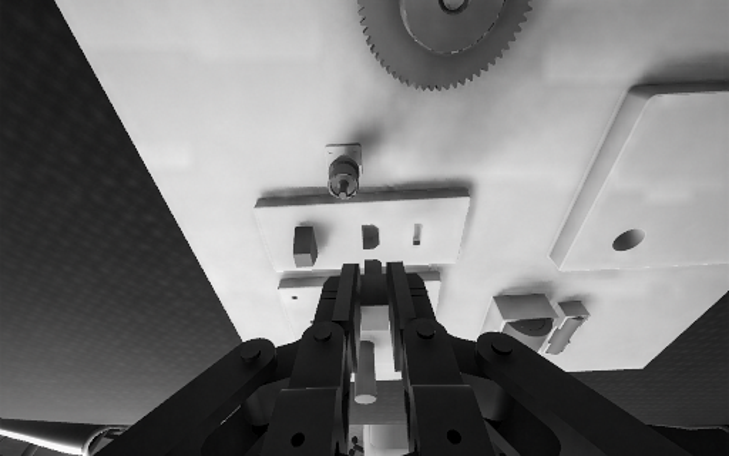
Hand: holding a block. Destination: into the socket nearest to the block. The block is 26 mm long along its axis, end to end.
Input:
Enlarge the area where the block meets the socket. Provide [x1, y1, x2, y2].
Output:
[300, 170, 470, 340]
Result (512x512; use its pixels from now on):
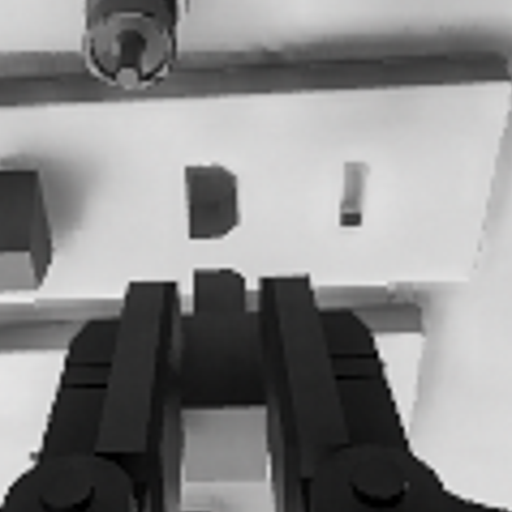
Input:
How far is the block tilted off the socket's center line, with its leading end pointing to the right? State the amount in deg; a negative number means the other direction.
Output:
2
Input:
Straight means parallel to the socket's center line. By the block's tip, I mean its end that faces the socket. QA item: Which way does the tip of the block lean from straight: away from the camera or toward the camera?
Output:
The tip leans 6° toward the camera.
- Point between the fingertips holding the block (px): (221, 364)
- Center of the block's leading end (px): (220, 301)
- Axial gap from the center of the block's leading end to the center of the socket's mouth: 29.9 mm
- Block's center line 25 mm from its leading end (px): (224, 440)
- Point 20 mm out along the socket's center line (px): (218, 275)
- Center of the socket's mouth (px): (213, 202)
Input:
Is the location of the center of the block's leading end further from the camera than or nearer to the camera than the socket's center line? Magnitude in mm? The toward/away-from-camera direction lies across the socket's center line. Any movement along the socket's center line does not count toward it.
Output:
Nearer, 3.8 mm
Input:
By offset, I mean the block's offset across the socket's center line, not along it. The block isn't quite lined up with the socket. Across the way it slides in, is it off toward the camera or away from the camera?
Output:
toward
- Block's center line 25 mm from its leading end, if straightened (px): (228, 429)
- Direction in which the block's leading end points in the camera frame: [0.00, -0.70, 0.72]
